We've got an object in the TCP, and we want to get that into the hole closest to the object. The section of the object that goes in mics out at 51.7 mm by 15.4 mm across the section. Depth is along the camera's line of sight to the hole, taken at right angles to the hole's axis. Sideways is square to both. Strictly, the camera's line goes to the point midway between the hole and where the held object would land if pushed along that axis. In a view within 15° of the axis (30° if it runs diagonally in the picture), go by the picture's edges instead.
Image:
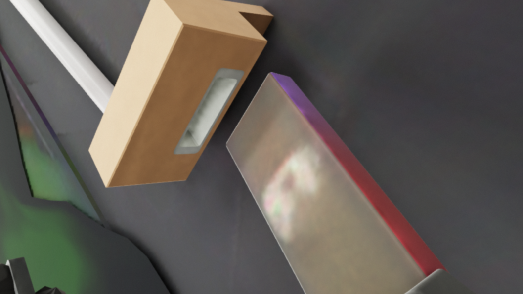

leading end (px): (256, 110)
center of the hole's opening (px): (207, 114)
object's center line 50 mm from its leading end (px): (299, 177)
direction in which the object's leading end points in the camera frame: [-0.36, -0.64, 0.68]
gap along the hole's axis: 22.1 mm
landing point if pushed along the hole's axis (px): (235, 86)
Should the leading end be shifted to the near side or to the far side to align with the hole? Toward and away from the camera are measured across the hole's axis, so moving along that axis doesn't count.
far side
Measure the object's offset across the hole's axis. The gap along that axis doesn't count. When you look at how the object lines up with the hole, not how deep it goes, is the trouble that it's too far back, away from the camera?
No
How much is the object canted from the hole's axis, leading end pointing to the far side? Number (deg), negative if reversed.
9
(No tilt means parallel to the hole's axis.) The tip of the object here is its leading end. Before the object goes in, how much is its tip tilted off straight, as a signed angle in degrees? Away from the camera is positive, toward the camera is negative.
+9°
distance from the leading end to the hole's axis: 23.2 mm
